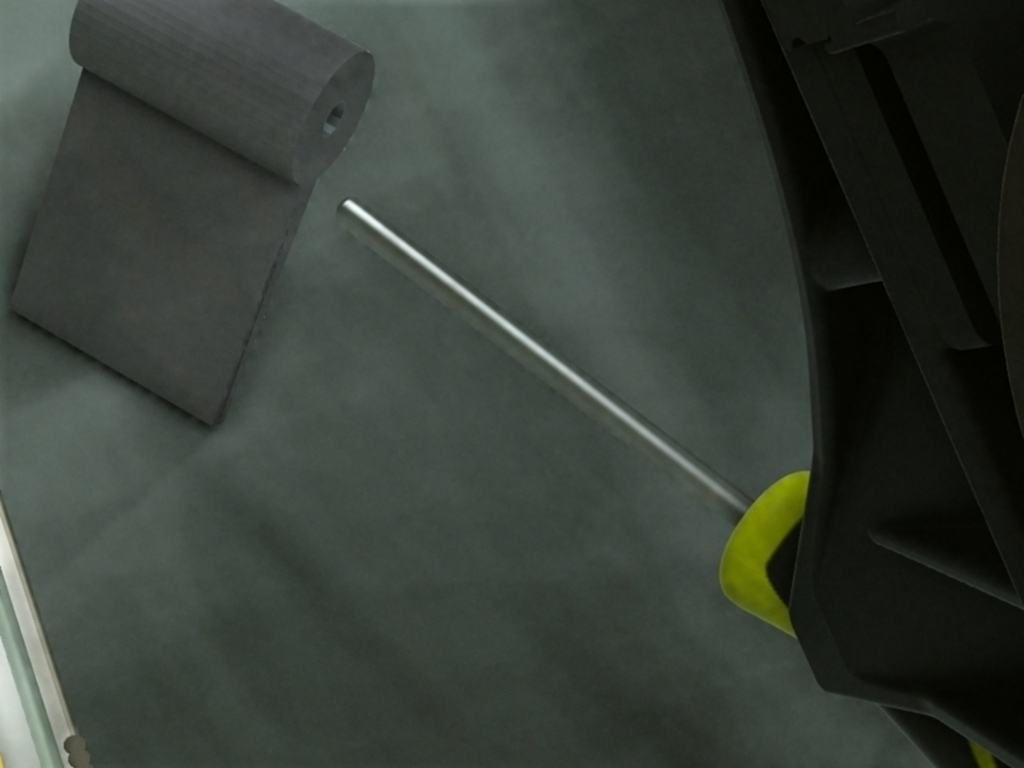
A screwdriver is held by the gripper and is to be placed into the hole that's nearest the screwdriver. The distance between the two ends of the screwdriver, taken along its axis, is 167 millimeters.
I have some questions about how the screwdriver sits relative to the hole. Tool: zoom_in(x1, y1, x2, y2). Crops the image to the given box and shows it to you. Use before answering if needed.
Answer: zoom_in(220, 70, 510, 360)
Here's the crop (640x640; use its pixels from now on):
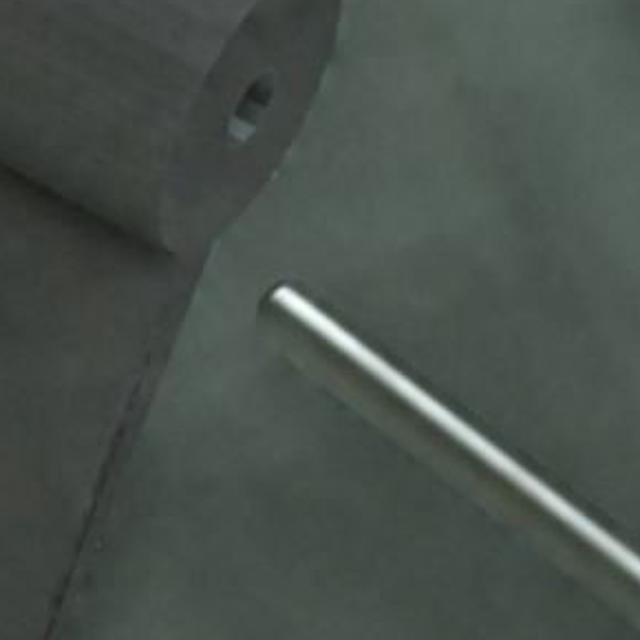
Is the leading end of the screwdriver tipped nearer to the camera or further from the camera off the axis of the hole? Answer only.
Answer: Further
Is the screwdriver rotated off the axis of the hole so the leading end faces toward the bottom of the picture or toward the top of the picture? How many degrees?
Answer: 7 degrees up
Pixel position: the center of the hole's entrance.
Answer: (251, 107)
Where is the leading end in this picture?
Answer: (271, 302)
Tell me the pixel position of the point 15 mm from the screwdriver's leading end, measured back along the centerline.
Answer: (434, 426)
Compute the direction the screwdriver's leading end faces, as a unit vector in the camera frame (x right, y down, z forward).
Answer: [-0.74, -0.56, 0.37]
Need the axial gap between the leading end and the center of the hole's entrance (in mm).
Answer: 7.1
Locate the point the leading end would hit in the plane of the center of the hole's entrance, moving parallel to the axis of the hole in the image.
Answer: (181, 252)
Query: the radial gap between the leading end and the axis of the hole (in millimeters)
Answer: 10.8
